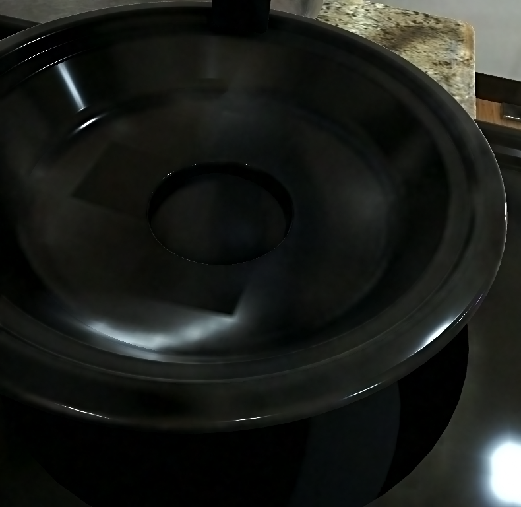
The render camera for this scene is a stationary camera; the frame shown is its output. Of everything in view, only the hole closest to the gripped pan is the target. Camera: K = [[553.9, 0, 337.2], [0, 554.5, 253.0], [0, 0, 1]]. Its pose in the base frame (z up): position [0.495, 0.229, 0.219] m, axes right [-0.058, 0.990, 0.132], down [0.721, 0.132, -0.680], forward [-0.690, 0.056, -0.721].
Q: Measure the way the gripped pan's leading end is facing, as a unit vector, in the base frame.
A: [-0.02, -0.02, -1.00]
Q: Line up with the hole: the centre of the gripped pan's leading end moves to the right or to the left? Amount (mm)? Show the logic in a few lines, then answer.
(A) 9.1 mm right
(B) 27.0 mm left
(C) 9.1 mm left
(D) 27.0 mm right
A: Leading end at (222, 218), hole at (248, 299)
Gap along the axis ≈ 26.1 mm
Pushed straight in, it lands at (223, 267)
Its miss has a component of 24.6 px to the left
Scale that way ≈ 2.69 px/mm
Offset = 24.6 / 2.69 = 9.1 mm
So: A
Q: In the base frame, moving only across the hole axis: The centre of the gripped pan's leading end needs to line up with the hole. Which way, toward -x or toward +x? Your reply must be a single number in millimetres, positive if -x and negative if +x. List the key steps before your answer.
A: Move to the right ≈ 9.2 mm, along [-0.18, 0.98, 0.00]
Move further from the camera ≈ -15.8 mm, along [-0.98, -0.18, 0.00]
x: 9.2 × -0.18 + -15.8 × -0.98 = 13.8 mm
So: -13.8
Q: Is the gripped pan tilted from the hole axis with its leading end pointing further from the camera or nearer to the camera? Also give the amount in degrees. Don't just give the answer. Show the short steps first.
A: If it were straight, the gripped pan would be seen about 46° from end-on
It's seen about 45° from end-on
Its upper end leans 46 - 45 = 1° nearer to the camera, so its leading end points further from the camera
So: further, 1°
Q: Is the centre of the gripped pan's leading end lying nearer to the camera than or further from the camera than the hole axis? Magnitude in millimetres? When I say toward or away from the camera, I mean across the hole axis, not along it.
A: further, 15.8 mm
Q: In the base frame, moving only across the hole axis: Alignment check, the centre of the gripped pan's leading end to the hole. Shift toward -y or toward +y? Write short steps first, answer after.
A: Move to the right ≈ 9.2 mm, along [-0.18, 0.98, 0.00]
Move further from the camera ≈ -15.8 mm, along [-0.98, -0.18, 0.00]
y: 9.2 × 0.98 + -15.8 × -0.18 = 11.9 mm
So: +y
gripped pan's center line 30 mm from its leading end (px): (221, 150)
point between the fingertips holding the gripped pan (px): (239, 17)
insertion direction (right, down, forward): [-0.13, 0.68, 0.72]
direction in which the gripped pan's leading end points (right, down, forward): [-0.15, 0.66, 0.73]
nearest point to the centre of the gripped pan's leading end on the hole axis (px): (249, 251)
